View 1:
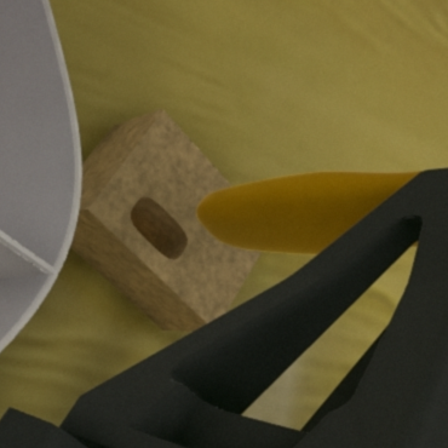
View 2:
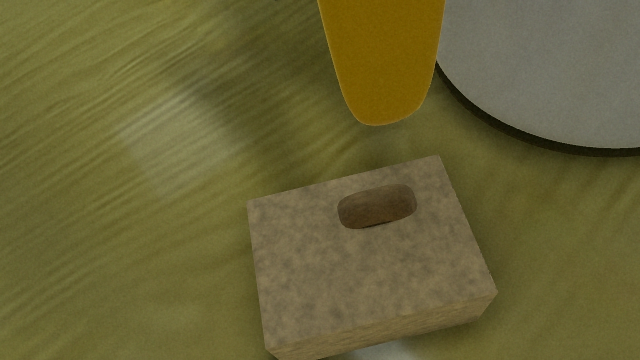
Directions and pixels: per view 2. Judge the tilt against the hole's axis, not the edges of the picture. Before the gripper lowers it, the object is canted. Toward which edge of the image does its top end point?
Left
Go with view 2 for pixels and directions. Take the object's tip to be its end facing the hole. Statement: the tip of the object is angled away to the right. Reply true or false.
true
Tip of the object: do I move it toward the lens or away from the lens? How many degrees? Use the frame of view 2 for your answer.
Away from the lens, 2°
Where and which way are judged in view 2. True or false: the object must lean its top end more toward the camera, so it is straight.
True
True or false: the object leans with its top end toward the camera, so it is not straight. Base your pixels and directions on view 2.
False
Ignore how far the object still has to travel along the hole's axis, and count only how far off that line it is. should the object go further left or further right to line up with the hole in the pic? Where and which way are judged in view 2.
further left
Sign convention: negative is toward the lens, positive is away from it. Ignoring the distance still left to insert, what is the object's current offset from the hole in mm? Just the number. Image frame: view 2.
5.8
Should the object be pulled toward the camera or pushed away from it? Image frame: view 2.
pulled
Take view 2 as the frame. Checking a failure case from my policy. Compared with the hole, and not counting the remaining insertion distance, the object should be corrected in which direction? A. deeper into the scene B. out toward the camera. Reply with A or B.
B
